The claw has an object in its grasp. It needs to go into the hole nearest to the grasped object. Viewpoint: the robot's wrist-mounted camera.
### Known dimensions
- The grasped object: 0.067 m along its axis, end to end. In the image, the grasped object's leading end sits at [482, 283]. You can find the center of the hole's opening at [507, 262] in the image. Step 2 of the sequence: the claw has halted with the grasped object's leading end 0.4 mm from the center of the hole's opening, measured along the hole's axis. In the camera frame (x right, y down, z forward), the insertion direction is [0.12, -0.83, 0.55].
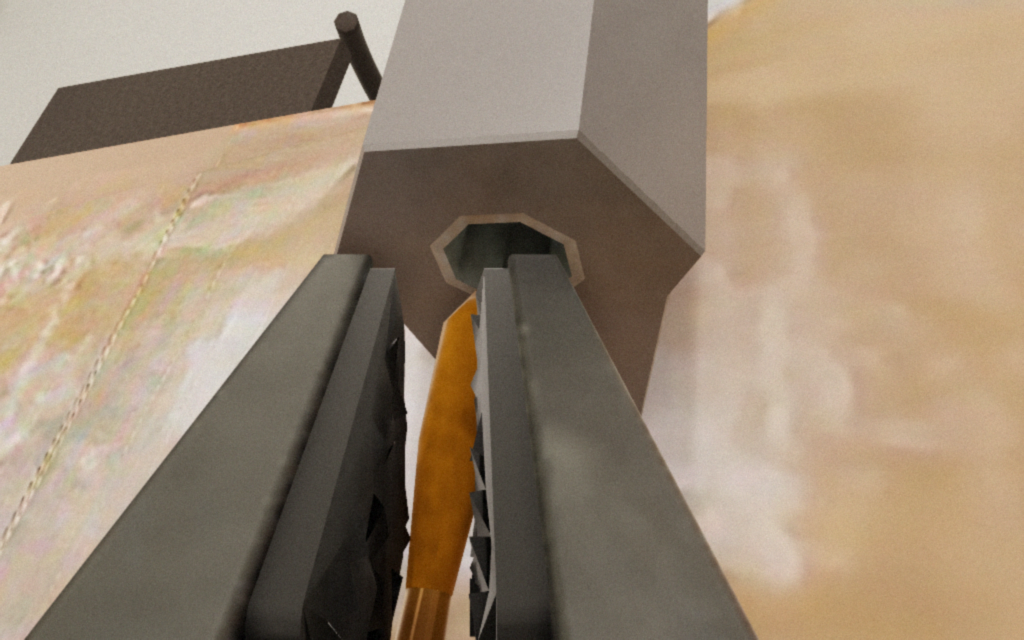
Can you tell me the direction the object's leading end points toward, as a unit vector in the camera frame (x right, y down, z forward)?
[0.14, -0.89, 0.44]
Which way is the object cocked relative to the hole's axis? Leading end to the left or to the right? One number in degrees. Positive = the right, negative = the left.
0
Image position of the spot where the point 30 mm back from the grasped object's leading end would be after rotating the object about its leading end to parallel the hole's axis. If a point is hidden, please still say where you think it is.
[430, 581]
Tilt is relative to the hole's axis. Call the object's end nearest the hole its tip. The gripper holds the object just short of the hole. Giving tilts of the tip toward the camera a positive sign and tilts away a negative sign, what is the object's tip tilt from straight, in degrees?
+7°
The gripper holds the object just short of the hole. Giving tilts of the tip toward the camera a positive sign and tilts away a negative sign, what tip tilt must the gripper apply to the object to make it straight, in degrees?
-7°
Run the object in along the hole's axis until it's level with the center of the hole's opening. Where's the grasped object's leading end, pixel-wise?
[483, 280]
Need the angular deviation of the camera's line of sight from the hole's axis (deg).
53°
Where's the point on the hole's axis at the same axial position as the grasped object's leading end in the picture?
[507, 266]
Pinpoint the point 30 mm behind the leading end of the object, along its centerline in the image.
[428, 592]
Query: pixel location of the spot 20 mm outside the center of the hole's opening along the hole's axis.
[477, 450]
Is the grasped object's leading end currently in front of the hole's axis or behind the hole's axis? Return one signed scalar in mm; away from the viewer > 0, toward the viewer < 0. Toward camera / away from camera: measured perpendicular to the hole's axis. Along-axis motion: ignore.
3.6
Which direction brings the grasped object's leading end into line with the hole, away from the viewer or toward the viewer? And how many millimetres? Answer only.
toward, 3.6 mm
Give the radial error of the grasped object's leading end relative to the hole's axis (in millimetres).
4.1 mm
